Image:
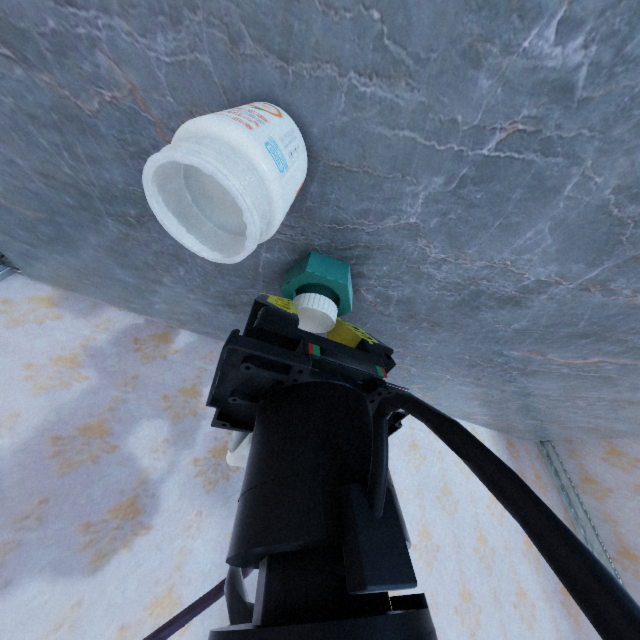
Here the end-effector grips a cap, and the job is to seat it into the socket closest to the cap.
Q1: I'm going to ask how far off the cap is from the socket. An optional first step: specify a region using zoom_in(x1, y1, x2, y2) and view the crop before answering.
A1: zoom_in(270, 260, 370, 360)
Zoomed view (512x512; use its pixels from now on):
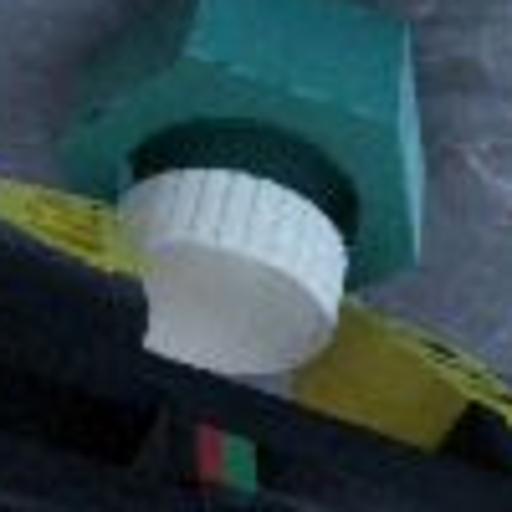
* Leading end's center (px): (229, 246)
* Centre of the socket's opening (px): (238, 210)
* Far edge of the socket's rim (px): (223, 283)
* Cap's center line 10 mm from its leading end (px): (218, 292)
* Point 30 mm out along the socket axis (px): (209, 349)
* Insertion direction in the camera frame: [0.14, -0.79, 0.60]
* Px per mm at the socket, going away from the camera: 3.9
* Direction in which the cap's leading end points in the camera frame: [0.18, -0.83, 0.53]
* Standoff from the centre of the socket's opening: 2.6 mm
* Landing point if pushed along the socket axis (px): (232, 235)
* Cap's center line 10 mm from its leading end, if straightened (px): (220, 289)
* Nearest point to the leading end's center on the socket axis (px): (236, 220)

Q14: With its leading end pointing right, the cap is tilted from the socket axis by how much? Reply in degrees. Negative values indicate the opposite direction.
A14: +2

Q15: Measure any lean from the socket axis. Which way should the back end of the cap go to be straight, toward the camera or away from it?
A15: Toward the camera, by 5°.

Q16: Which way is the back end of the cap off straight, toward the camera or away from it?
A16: Away from the camera, by 5°.

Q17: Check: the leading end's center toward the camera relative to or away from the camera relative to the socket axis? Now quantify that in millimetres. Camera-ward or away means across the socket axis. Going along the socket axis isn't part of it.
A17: Away, 6.9 mm

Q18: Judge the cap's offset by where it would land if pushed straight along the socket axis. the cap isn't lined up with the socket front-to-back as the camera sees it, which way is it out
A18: back, away from the camera
